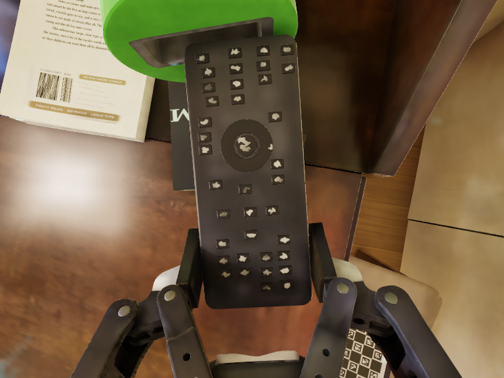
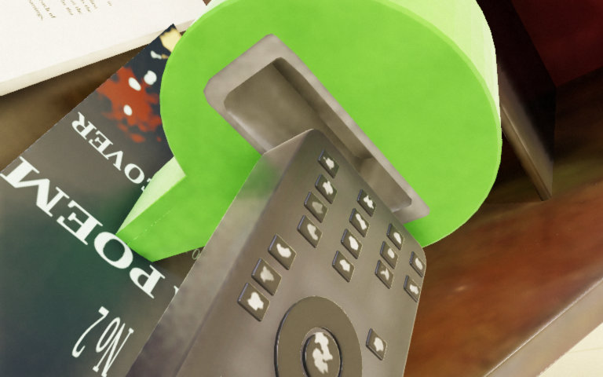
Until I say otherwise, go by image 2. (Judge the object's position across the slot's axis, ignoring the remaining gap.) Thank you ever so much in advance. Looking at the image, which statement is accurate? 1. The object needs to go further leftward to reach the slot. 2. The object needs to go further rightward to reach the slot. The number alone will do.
1

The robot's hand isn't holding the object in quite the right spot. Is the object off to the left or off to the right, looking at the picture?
It's off to the right.

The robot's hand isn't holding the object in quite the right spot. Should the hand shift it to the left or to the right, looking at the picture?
It should shift it to the left.

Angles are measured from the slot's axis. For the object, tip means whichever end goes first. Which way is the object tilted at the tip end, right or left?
Right

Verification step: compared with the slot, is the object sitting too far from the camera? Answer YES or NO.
YES
